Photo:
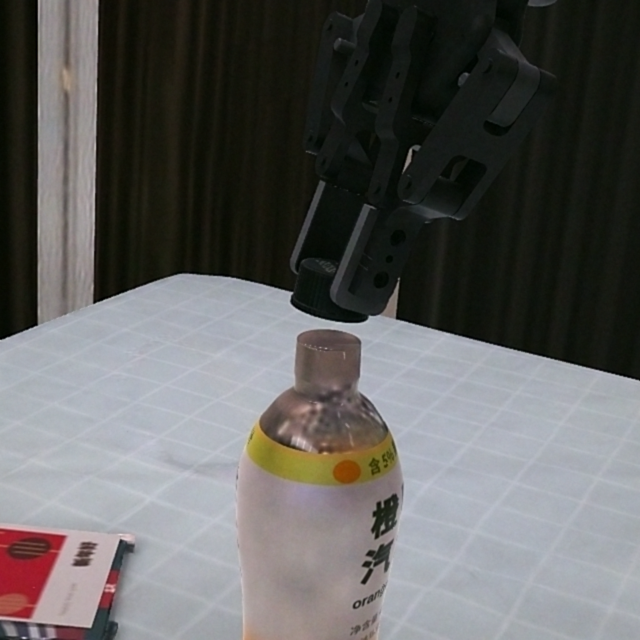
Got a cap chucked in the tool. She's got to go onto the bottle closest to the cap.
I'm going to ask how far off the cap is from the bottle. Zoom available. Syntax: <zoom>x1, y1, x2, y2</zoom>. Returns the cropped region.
<zoom>260, 240, 390, 370</zoom>
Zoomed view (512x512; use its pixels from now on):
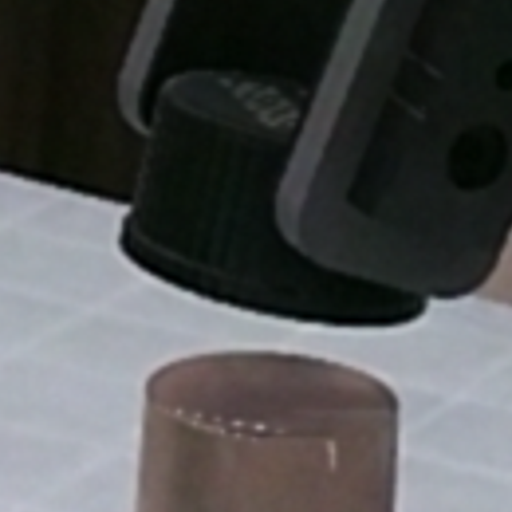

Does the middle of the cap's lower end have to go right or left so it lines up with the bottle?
right

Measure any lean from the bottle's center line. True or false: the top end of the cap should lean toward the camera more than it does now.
True

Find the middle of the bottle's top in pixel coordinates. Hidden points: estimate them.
[272, 395]

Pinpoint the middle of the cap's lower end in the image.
[272, 276]

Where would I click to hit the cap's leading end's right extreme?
[426, 309]

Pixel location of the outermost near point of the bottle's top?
[269, 442]

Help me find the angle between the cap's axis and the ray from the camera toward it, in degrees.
76°

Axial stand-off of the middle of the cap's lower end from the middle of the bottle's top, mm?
12 mm

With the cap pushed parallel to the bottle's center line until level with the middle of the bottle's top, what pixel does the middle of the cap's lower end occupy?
[263, 388]
